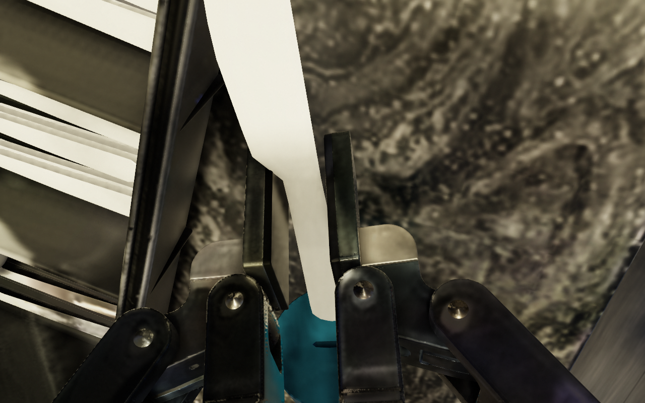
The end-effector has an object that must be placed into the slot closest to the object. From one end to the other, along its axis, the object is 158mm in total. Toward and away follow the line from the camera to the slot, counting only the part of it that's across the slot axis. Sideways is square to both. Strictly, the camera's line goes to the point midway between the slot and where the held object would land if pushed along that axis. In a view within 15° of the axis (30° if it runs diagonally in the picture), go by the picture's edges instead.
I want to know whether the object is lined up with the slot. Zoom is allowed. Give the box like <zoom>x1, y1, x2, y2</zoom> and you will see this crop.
<zoom>260, 240, 390, 370</zoom>
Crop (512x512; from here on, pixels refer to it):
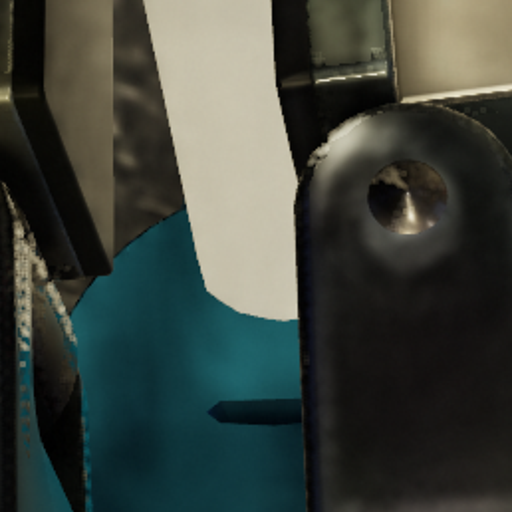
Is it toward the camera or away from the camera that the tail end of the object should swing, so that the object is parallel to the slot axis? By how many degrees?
toward, 5°
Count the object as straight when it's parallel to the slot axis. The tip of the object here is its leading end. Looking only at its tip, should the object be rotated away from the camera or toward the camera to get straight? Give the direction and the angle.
Away from the camera, 5°
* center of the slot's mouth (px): (276, 412)
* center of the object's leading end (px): (286, 312)
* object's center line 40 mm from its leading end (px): (224, 82)
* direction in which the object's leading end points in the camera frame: [0.13, 0.58, 0.81]
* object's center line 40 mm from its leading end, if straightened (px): (219, 133)
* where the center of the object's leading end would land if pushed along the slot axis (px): (321, 405)
